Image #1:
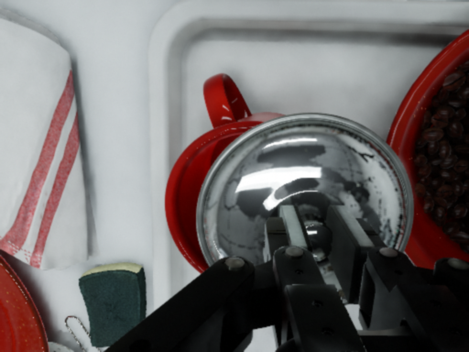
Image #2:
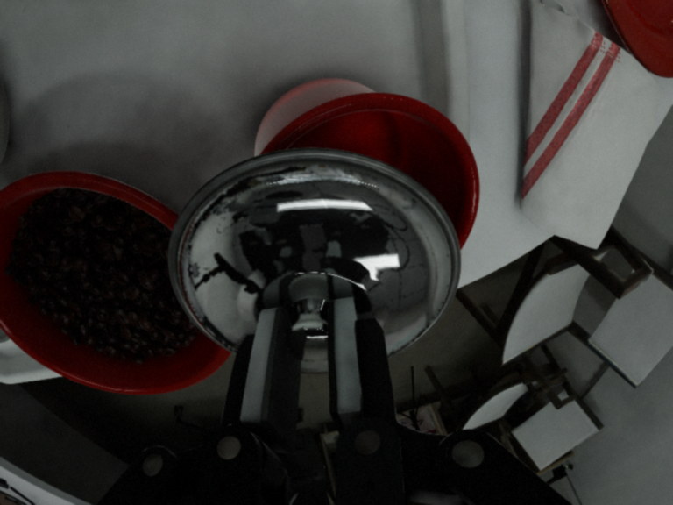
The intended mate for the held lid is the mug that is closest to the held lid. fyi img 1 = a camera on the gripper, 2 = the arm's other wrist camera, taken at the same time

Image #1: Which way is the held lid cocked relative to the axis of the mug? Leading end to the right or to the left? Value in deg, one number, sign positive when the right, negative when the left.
-11

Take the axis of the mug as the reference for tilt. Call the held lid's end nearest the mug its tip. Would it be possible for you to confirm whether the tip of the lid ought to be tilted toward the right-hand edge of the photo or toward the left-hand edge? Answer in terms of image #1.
It ought to be tilted toward the right-hand edge.

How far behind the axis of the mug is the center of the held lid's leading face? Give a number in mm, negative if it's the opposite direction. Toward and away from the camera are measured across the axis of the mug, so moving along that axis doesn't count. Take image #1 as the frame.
-8

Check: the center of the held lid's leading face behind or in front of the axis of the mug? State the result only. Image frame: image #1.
in front

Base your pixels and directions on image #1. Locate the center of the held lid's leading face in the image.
[303, 219]

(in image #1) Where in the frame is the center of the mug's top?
[252, 212]

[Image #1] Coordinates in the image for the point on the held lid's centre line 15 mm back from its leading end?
[310, 234]

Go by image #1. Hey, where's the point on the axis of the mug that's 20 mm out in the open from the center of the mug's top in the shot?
[246, 228]

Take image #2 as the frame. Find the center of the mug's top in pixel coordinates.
[371, 226]

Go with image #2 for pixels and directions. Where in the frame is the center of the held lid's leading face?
[314, 288]

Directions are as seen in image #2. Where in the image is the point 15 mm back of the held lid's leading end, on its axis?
[313, 324]

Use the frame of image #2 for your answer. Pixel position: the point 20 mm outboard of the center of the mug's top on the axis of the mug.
[389, 261]

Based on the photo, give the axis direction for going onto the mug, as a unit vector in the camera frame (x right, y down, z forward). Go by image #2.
[-0.21, -0.59, 0.78]

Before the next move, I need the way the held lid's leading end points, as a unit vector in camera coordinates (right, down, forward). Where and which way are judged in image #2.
[-0.03, -0.61, 0.79]

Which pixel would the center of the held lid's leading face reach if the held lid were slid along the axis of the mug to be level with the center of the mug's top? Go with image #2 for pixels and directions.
[306, 256]

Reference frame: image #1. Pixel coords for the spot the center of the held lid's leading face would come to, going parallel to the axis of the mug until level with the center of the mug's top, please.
[304, 206]

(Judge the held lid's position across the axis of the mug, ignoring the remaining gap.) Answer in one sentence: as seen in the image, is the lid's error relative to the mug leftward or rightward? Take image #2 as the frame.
Its error is leftward.
